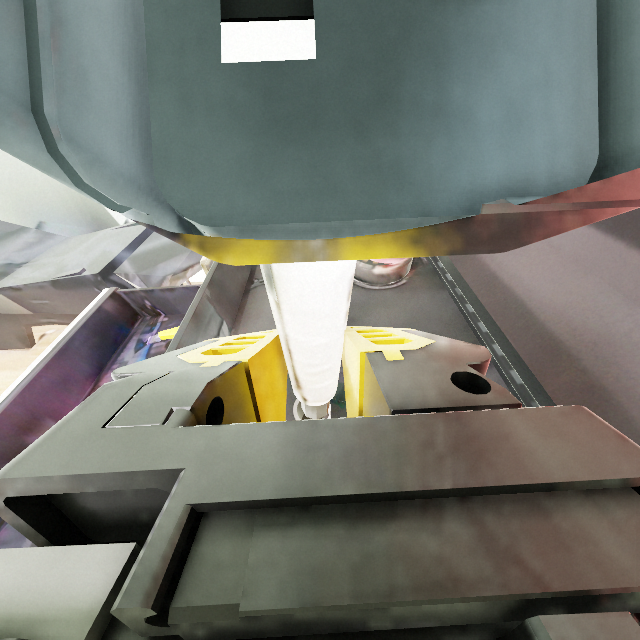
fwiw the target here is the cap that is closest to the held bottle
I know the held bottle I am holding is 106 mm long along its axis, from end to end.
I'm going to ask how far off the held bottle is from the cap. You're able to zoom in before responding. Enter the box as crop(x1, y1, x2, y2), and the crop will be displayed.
crop(250, 340, 350, 440)
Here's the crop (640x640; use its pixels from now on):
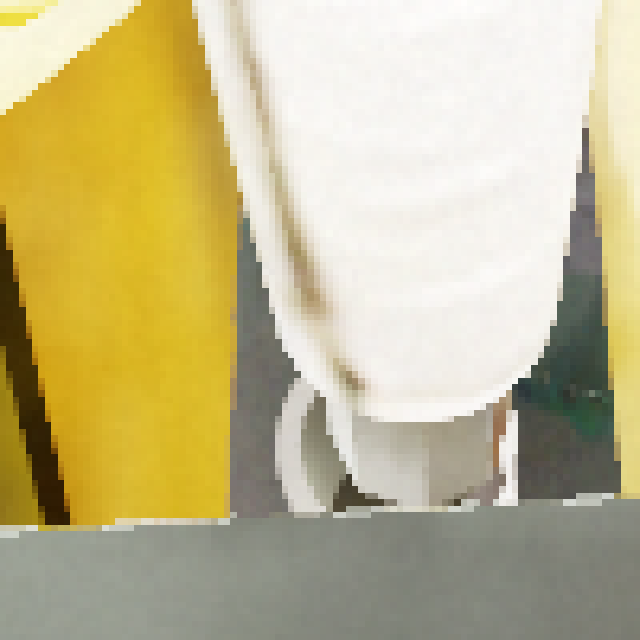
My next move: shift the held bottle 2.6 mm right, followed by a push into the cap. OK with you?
Not yet. That move goes the wrong way. Tilt the held bottle's top 4° left and 5° towards the camera, pivoting on its leading end. Shift the held bottle 2.6 mm left. Then push it straight in.
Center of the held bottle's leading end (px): (420, 423)
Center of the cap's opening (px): (396, 436)
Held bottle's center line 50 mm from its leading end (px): (405, 88)
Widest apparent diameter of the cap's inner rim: 198 px
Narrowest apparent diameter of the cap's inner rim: 187 px
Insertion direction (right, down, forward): [0.06, 0.67, 0.74]
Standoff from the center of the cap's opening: 2.1 mm
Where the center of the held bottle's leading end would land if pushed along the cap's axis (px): (422, 432)
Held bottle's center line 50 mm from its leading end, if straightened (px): (367, 147)
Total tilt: 7°
